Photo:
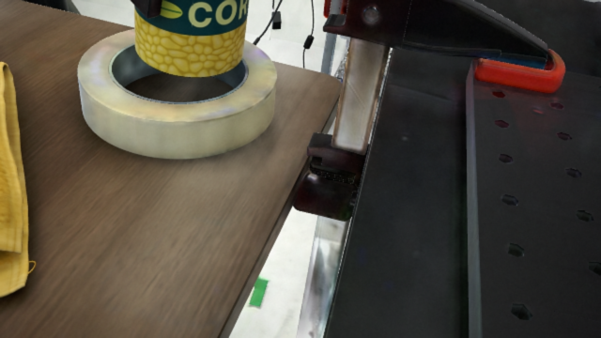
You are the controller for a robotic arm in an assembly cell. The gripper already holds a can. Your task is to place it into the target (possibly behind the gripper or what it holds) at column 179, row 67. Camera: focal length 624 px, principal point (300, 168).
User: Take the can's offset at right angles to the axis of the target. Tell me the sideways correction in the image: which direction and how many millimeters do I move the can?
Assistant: Left, 6.0 mm
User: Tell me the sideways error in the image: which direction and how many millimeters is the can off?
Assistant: Right, 6.0 mm
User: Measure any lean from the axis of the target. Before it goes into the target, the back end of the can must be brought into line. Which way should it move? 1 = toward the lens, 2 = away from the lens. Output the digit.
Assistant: 2
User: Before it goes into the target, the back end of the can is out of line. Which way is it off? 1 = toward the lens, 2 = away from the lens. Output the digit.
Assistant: 1
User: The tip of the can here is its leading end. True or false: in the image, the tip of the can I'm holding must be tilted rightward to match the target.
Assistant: True
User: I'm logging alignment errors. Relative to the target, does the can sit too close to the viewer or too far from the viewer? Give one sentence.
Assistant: It sits too far from the viewer.
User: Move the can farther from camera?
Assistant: No
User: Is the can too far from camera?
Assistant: Yes
